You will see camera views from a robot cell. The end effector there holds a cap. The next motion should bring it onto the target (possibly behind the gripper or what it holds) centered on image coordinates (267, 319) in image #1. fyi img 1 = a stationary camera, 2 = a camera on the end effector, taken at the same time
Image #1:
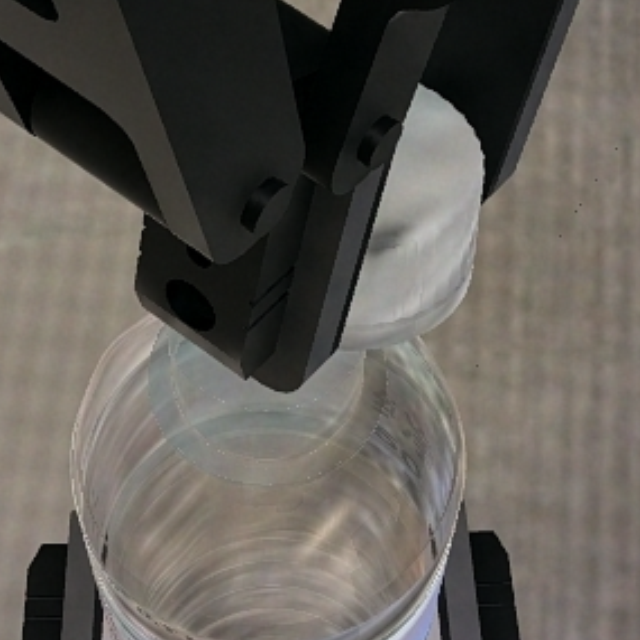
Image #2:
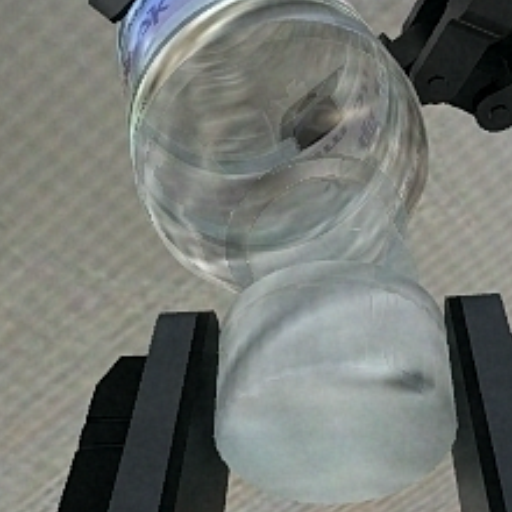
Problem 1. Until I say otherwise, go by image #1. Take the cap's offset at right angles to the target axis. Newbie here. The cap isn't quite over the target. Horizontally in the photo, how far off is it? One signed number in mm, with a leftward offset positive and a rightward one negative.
-8 mm

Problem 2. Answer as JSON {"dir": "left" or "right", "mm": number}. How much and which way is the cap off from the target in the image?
{"dir": "right", "mm": 8}

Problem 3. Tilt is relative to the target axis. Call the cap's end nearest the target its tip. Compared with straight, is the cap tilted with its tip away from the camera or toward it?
It's tilted with its tip toward the camera.
